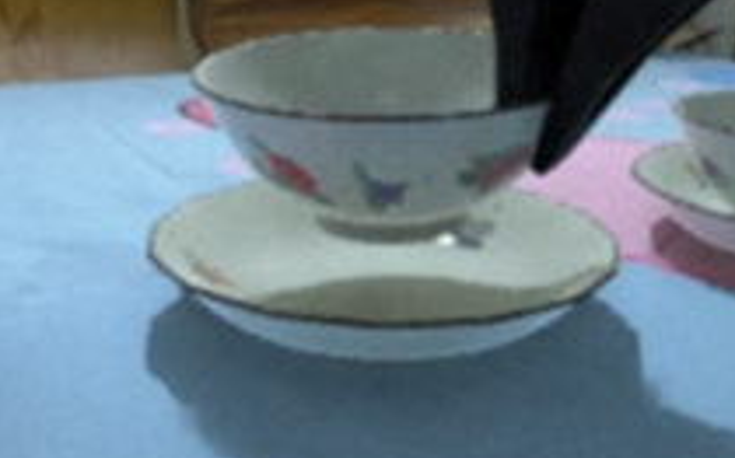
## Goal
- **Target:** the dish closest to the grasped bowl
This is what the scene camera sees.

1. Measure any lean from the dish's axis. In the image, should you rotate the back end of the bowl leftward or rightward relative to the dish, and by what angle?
Rightward, 2.7°
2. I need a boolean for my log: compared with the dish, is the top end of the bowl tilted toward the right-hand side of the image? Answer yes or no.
no
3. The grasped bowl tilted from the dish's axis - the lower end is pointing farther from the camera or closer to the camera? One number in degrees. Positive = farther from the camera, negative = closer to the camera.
4.0
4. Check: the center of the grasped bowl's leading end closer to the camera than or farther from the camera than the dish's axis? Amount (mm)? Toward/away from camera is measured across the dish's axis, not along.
Can't tell exactly from this view: probably between 5 mm closer and 7 mm farther. I'd look again from closer, or from another side.
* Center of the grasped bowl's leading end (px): (393, 212)
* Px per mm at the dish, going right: 4.0
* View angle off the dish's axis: 71.7°
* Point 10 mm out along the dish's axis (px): (388, 192)
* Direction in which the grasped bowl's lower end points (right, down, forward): [0.00, 0.94, 0.35]
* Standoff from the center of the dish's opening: 5 mm
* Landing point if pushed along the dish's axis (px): (392, 233)
